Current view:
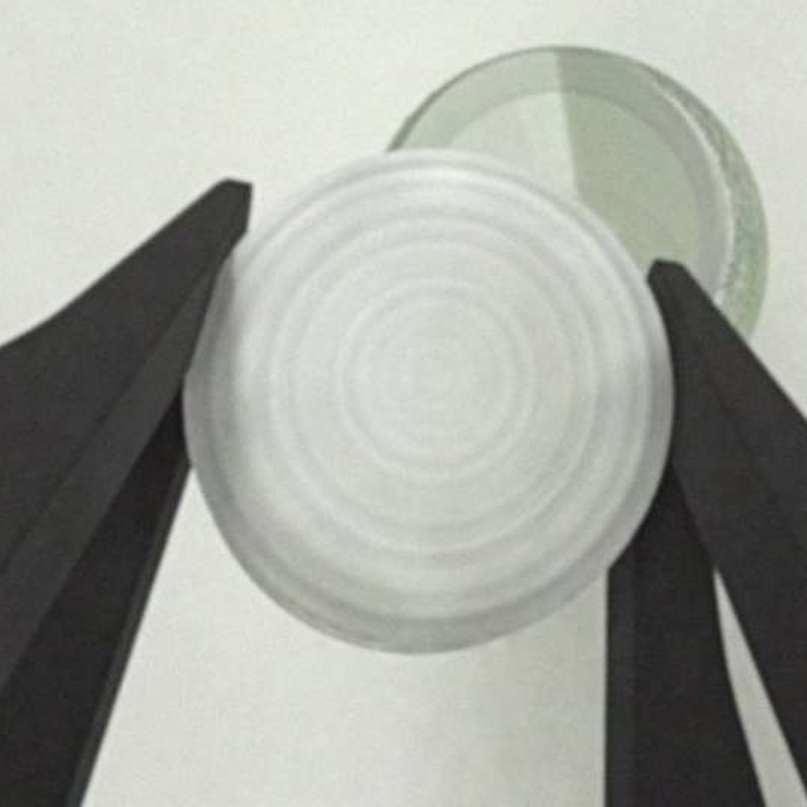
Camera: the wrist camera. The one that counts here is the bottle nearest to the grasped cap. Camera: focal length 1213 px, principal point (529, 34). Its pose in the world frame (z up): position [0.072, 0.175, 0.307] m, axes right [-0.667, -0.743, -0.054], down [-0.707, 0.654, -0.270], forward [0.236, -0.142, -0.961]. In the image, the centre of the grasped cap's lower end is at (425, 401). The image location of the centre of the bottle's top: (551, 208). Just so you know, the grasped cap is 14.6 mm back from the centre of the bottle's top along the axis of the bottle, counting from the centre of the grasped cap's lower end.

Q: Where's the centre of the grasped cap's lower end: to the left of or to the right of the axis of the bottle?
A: left
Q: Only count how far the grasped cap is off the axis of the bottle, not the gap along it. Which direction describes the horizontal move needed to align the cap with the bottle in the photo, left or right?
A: Right
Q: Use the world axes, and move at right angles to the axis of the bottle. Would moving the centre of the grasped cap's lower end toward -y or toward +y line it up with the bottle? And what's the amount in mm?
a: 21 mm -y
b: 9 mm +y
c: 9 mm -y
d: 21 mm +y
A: a
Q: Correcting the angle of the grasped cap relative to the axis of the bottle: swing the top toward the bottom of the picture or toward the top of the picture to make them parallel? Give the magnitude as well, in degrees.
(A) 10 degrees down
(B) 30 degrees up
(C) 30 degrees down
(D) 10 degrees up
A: A
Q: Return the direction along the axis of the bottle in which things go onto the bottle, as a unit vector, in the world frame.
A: [0.00, 0.00, -1.00]
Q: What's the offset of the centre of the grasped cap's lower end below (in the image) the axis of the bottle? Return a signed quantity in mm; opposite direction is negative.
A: +19
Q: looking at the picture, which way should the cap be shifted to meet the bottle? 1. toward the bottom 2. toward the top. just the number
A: 2
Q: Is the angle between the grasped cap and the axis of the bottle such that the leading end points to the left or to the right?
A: left
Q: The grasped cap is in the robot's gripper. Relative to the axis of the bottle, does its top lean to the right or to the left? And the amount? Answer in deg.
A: right, 11 degrees
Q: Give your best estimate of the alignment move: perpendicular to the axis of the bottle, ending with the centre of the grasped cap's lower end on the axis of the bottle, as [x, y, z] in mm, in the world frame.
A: [7.0, -20.8, 0.0]
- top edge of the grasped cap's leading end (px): (428, 187)
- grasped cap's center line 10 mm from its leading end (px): (433, 381)
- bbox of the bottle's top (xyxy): [388, 49, 717, 379]
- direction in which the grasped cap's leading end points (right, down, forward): [-0.14, 0.44, 0.89]
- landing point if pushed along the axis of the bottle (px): (445, 398)
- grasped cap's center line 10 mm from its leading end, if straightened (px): (409, 404)
